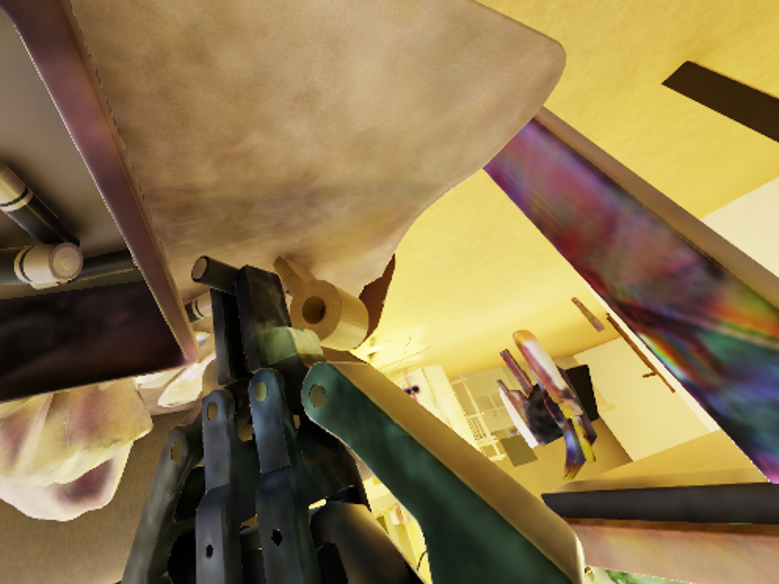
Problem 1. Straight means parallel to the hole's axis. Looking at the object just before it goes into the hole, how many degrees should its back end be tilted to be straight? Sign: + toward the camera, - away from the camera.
+3°
